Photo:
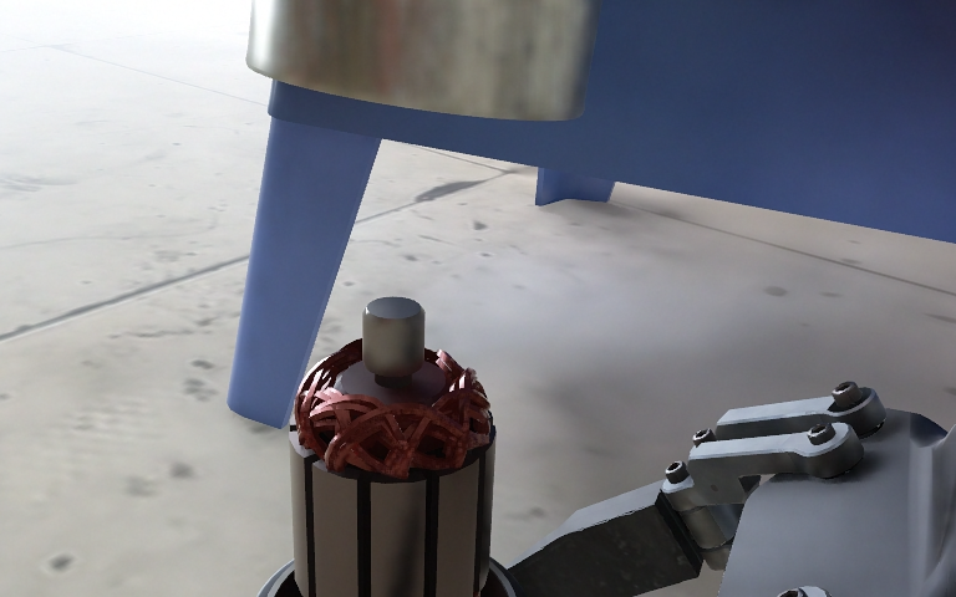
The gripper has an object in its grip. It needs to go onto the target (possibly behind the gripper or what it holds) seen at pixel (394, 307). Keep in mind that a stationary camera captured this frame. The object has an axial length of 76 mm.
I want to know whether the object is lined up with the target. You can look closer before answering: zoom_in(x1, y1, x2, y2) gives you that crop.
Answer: zoom_in(220, 0, 780, 560)
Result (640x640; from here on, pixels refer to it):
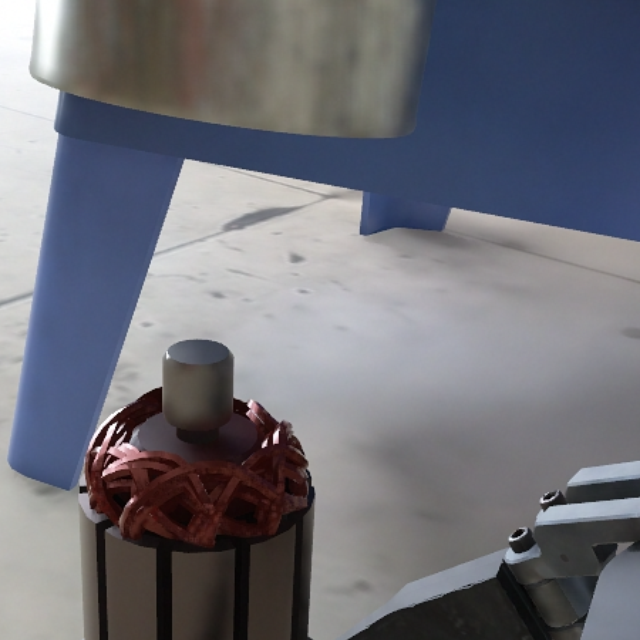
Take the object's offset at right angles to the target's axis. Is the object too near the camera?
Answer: No
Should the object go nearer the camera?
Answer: Yes
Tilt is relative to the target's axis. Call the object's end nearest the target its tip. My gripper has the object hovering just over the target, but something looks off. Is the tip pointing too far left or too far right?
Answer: Too far left.
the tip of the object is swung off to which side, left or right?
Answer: left
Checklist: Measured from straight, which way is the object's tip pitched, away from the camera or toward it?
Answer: The tip is pitched 6° toward the camera.
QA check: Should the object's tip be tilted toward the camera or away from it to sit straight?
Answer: The tip should be tilted 6° away from the camera.
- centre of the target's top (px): (198, 351)
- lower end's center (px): (224, 99)
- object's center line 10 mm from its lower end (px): (233, 32)
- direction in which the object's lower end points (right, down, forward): [-0.15, 0.94, 0.30]
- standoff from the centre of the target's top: 39 mm
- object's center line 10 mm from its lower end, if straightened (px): (225, 32)
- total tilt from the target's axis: 9°
